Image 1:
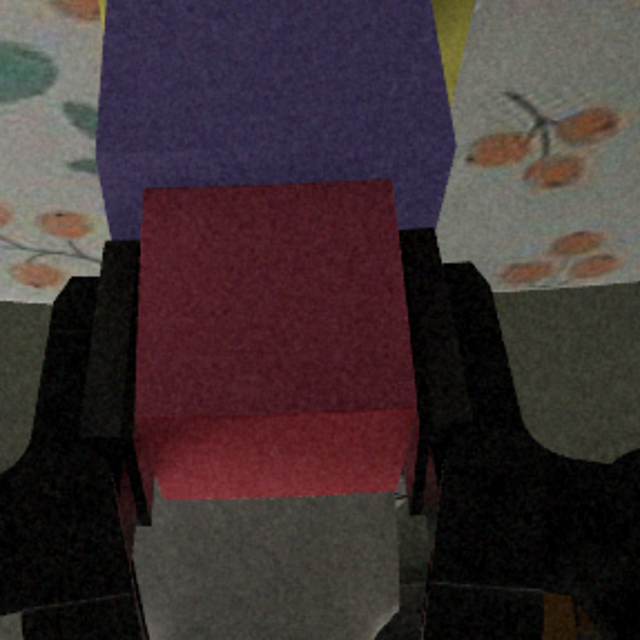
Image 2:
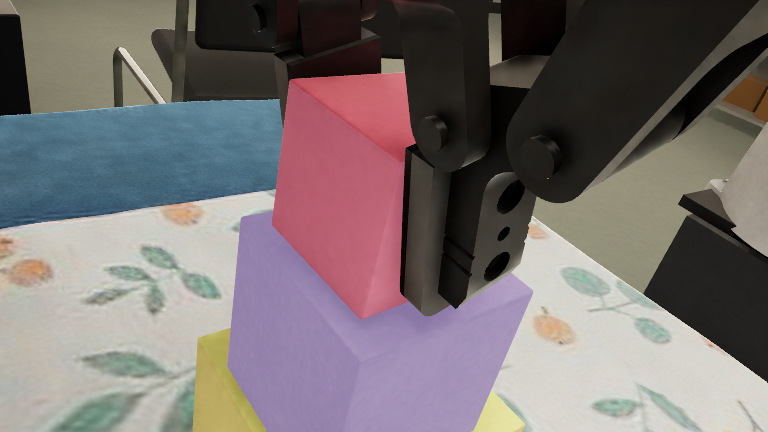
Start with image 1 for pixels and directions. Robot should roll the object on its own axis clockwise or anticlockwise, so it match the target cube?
clockwise
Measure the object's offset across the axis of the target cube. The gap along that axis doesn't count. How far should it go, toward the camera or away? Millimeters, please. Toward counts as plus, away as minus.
-4 mm
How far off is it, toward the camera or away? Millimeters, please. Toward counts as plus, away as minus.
+4 mm
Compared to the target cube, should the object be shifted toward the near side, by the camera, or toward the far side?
Toward the far side, 4 mm.
